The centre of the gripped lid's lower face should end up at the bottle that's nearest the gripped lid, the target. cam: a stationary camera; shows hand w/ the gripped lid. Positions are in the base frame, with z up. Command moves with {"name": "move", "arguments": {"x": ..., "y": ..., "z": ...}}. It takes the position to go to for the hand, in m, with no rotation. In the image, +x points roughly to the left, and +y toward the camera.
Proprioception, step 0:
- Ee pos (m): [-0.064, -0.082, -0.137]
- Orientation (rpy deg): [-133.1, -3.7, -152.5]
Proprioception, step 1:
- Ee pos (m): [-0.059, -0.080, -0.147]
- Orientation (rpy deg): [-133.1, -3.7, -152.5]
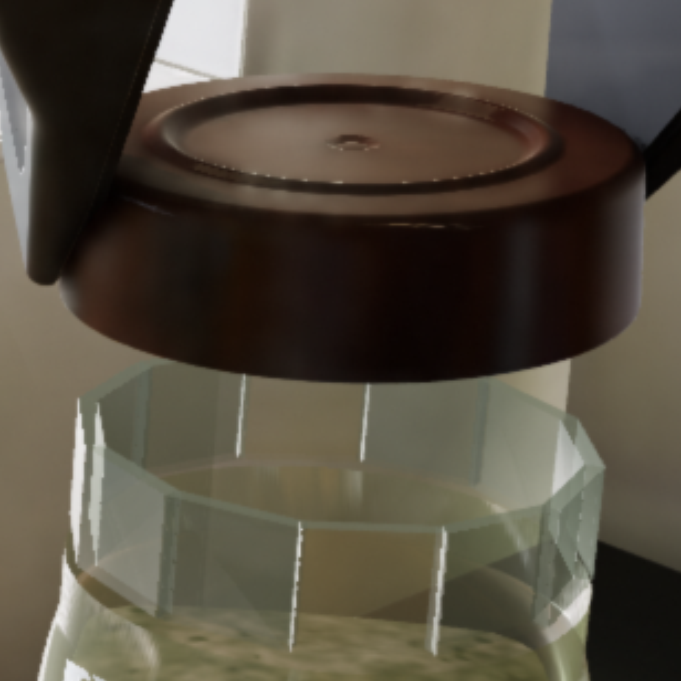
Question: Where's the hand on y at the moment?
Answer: -0.080
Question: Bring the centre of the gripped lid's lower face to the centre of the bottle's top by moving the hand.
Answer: {"name": "move", "arguments": {"x": -0.061, "y": -0.066, "z": -0.154}}
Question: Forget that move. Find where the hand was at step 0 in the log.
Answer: [-0.064, -0.082, -0.137]
